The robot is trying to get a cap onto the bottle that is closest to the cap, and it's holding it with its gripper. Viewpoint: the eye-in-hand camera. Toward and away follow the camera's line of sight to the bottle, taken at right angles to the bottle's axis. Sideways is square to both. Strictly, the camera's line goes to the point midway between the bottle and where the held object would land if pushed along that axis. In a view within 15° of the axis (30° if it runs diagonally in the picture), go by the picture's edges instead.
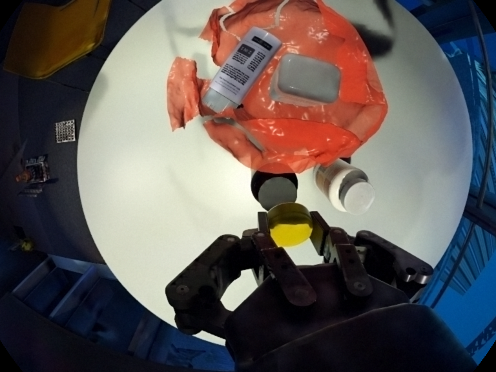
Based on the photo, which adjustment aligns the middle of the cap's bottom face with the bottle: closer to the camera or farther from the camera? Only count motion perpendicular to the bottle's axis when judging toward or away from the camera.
closer

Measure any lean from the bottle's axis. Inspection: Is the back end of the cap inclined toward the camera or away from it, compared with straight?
The back end is inclined 17° away from the camera.

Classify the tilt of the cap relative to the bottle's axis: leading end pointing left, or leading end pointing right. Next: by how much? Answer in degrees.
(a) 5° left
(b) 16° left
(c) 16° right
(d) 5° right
d

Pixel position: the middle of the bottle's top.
(277, 195)

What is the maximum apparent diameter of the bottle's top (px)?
40 px

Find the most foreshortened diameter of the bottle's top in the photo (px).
36 px

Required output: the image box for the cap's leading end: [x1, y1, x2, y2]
[264, 202, 310, 234]

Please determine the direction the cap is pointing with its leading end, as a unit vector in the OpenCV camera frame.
[0.00, -0.60, 0.80]

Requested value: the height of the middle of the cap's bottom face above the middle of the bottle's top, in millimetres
19.3 mm

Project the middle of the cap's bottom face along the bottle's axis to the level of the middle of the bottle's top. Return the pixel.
(284, 209)

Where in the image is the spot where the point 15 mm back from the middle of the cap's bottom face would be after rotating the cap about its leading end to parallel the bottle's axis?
(290, 228)
